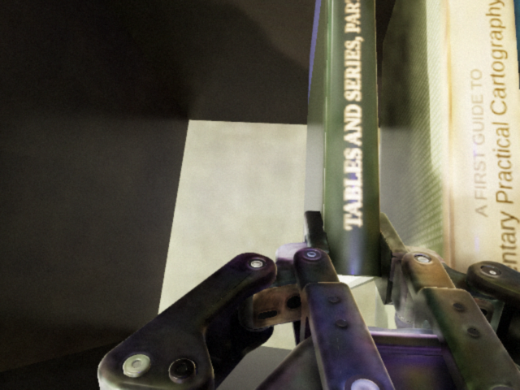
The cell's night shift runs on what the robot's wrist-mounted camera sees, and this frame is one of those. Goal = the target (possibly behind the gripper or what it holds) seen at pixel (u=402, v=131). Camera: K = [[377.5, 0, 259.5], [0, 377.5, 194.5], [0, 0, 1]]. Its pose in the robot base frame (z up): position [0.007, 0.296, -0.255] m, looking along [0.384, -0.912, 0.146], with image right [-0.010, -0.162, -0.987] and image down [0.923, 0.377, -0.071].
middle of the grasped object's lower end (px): (345, 115)
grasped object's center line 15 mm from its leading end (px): (323, 114)
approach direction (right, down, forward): [0.99, 0.07, -0.15]
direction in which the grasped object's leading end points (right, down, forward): [1.00, 0.05, -0.07]
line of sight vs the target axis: 79°
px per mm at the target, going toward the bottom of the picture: 1.6
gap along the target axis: 34.4 mm
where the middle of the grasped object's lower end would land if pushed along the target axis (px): (398, 117)

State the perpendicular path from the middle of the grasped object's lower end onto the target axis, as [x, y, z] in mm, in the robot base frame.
[5.5, 17.4, 0.0]

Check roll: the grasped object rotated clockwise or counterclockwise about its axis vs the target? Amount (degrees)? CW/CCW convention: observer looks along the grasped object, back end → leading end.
counterclockwise, 4°

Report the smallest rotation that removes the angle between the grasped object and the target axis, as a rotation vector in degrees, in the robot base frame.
[4, 1, 0]

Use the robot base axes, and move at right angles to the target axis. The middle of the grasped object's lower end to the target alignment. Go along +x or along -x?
+x

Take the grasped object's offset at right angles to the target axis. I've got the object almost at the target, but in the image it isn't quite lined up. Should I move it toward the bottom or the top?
bottom

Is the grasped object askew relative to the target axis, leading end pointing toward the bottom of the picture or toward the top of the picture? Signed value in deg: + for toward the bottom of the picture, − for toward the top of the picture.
0

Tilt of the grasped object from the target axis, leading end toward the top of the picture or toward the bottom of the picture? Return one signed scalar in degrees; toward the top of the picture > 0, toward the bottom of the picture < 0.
0

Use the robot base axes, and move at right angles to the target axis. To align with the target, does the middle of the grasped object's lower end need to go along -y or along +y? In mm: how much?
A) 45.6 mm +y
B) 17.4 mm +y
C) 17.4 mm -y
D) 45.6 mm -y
B

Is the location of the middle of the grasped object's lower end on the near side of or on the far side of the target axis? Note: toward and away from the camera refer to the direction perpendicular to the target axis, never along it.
far side

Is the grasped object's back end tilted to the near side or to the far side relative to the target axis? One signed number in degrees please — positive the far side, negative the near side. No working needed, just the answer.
-4

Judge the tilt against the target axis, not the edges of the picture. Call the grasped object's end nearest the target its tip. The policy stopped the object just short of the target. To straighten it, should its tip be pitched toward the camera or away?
Its tip should be pitched toward the camera.

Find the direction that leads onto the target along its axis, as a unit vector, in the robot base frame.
[0.00, 0.00, -1.00]
